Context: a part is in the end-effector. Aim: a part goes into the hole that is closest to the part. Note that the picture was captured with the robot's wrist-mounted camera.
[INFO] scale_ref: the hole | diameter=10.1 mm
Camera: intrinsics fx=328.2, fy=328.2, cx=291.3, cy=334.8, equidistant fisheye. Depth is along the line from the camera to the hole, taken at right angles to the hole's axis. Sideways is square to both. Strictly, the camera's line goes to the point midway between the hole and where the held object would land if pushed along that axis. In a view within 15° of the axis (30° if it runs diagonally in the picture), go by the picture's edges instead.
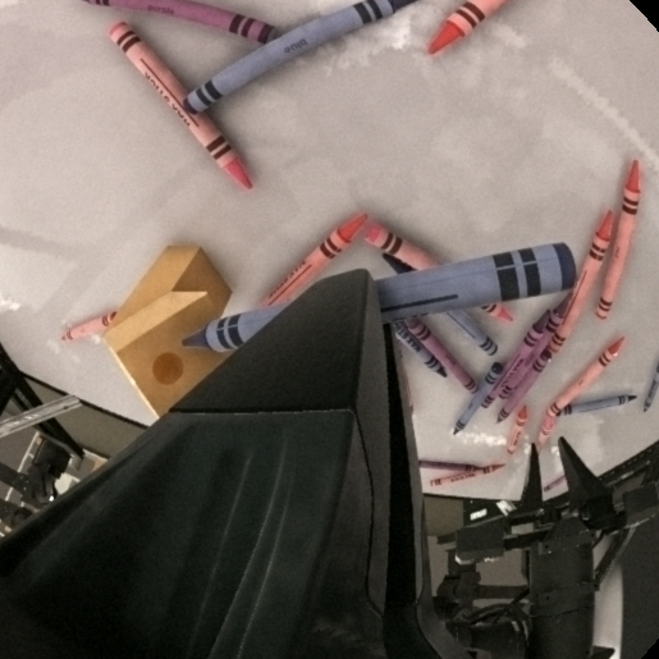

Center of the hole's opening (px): (168, 368)
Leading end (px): (184, 343)
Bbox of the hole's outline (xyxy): [152, 352, 183, 384]
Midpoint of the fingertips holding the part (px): (348, 301)
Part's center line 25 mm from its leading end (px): (248, 329)
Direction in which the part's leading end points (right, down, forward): [-0.82, 0.15, 0.55]
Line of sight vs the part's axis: 38 deg
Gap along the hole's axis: 7.2 mm
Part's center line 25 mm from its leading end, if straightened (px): (222, 359)
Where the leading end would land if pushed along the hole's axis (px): (176, 339)

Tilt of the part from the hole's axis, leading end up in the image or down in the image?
Down

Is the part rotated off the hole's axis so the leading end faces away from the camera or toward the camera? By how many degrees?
8 deg toward

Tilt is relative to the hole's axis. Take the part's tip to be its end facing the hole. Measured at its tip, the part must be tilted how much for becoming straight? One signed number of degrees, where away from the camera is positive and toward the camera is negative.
+8°
